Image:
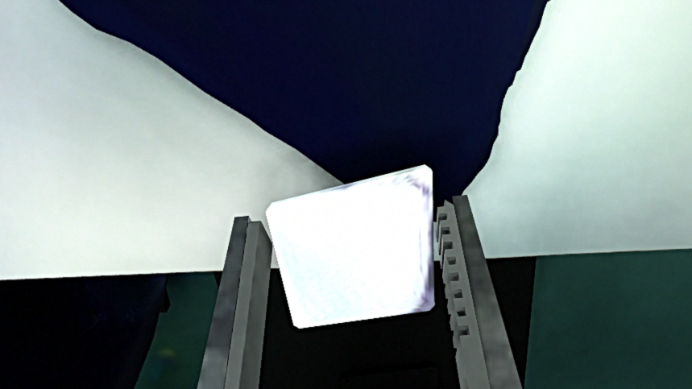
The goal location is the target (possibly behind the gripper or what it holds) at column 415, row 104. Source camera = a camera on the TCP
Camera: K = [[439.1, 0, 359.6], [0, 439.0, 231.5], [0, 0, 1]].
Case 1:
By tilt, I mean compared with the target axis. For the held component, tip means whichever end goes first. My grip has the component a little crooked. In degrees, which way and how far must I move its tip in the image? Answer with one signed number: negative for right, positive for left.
3°
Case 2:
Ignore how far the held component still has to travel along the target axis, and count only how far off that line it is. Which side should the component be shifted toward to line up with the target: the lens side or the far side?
the lens side
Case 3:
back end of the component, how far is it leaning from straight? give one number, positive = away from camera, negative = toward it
-3°
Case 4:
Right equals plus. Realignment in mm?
28.0 mm
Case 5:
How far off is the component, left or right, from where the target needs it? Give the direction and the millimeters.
28.0 mm left
